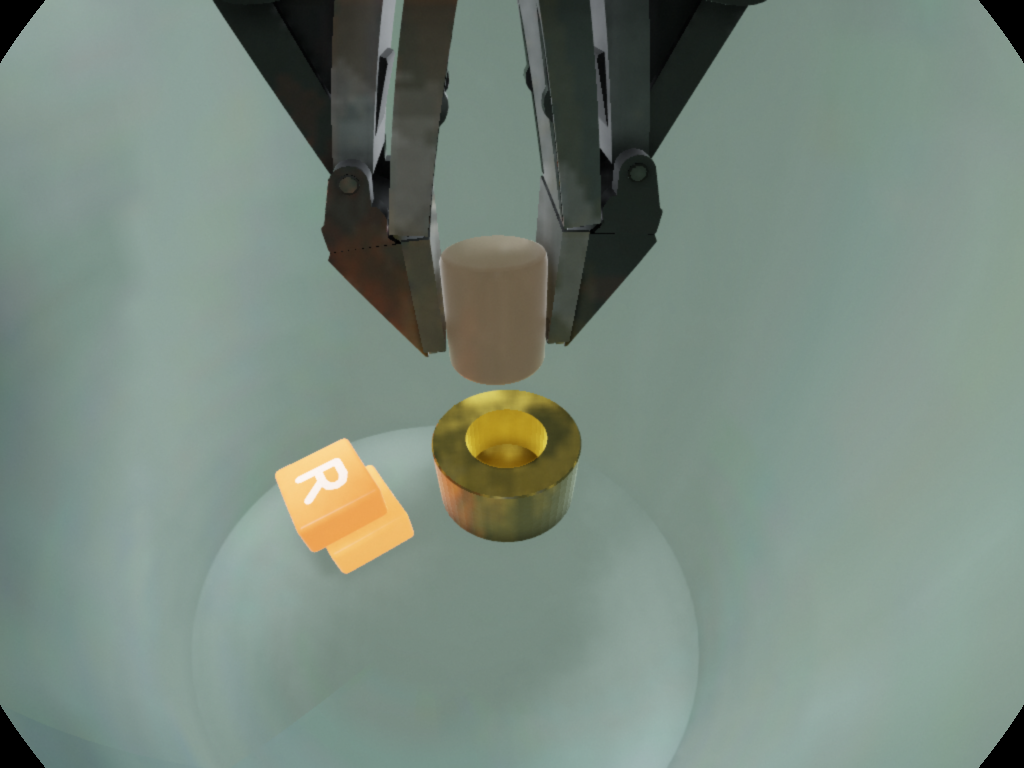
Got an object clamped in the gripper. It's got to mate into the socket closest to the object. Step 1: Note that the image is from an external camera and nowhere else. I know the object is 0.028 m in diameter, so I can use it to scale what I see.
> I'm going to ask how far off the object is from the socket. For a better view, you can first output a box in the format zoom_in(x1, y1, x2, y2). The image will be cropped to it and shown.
zoom_in(310, 170, 710, 570)
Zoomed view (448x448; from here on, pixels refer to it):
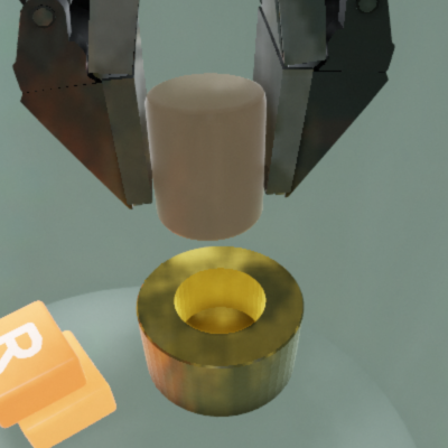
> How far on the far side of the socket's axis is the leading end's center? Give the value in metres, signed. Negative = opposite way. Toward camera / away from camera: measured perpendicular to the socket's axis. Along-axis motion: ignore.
-0.001
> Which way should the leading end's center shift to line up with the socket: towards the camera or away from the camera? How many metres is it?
0.001 m away
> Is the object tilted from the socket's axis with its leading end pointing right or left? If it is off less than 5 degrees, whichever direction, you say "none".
none
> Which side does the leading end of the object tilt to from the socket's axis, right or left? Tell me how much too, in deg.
1 degree right
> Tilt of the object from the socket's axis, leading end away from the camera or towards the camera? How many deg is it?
0 degrees
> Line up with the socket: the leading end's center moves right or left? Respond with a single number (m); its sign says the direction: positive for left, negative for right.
-0.002
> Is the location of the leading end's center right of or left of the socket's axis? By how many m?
0.002 m left
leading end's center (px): (210, 211)
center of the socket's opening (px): (219, 298)
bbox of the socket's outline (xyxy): [174, 268, 265, 333]
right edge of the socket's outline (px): (265, 297)
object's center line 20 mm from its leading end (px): (207, 143)
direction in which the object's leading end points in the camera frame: [0.01, 0.78, 0.62]
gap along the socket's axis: 0.035 m
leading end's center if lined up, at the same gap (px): (218, 207)
